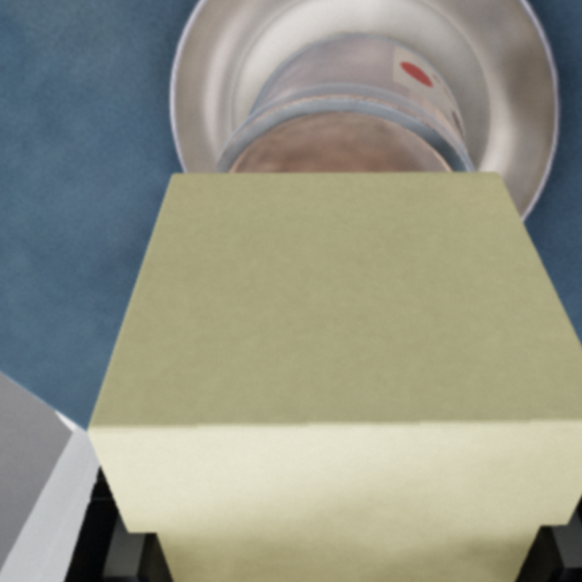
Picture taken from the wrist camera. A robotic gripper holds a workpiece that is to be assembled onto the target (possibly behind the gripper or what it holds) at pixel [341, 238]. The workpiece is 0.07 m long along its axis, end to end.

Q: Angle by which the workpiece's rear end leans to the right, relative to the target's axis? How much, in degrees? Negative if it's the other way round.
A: 7.1

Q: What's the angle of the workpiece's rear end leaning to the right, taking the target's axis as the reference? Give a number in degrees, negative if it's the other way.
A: 7.1

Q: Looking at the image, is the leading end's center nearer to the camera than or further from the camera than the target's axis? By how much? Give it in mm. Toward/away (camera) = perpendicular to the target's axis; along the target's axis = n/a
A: 4.6 mm nearer

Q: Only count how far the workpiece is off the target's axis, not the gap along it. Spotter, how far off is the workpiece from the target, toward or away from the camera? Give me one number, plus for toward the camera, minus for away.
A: +4.6 mm

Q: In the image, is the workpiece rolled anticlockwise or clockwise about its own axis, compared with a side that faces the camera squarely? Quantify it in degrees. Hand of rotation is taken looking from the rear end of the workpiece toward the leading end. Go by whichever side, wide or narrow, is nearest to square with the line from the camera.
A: 3.2° clockwise

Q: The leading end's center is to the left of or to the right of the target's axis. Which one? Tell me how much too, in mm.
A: 0.7 mm right

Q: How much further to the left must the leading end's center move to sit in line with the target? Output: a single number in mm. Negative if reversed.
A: 0.7

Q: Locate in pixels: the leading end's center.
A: (334, 302)

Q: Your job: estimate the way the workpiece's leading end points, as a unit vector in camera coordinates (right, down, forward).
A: [-0.03, -0.69, 0.72]

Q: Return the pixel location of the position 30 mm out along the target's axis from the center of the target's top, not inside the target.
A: (331, 299)

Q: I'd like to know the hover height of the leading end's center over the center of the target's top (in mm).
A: 37.3

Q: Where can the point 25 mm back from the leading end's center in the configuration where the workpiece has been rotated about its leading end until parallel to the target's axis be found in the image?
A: (323, 371)

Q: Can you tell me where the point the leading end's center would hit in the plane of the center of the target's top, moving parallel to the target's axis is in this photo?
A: (345, 225)

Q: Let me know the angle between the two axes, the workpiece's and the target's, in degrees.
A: 7.1
